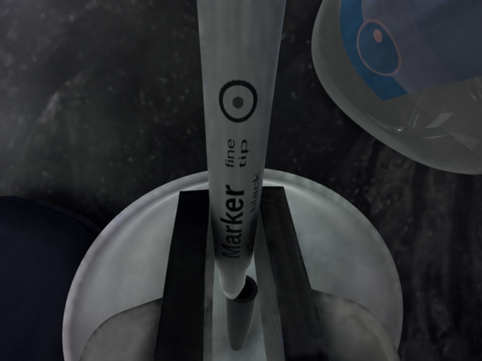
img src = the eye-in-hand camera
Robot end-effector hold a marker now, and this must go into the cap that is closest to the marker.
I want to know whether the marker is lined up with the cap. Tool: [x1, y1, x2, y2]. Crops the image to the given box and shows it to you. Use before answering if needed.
[190, 241, 310, 361]
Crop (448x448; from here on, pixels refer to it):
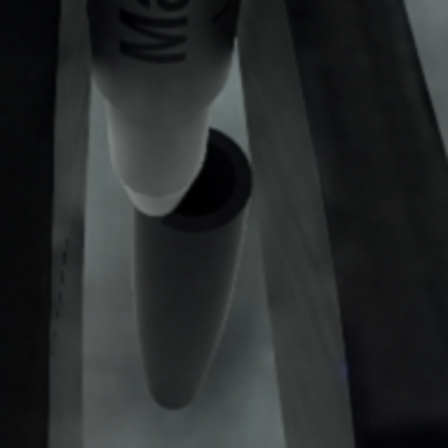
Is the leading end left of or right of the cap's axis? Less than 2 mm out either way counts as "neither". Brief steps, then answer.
Leading end at (155, 216), cap at (192, 176)
Gap along the axis ≈ 3.8 mm
Pushed straight in, it lands at (154, 237)
Its miss has a component of 33.8 px left
Scale that way ≈ 9.52 px/mm
Offset = 33.8 / 9.52 = 3.6 mm
So: Left
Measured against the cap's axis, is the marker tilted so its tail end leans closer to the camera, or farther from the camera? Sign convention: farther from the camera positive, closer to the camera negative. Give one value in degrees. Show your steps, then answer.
If it were straight, the marker would be seen about 31° from end-on
It's seen about 19° from end-on
Its tail end leans 31 - 19 = 12° closer to the camera, so its leading end points farther from the camera
So: -12
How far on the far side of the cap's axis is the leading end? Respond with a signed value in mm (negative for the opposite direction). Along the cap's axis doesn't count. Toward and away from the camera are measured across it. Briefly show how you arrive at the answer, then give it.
Leading end at (155, 216), cap at (192, 176)
Gap along the axis ≈ 3.8 mm
Pushed straight in, it lands at (154, 237)
Its miss has a component of 64.4 px closer to the camera
Scale that way ≈ 8.78 px/mm
Offset = 64.4 / 8.78 = 7.3 mm
So: -7.3
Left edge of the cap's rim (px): (149, 172)
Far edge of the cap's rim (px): (195, 138)
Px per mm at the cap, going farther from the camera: 8.3
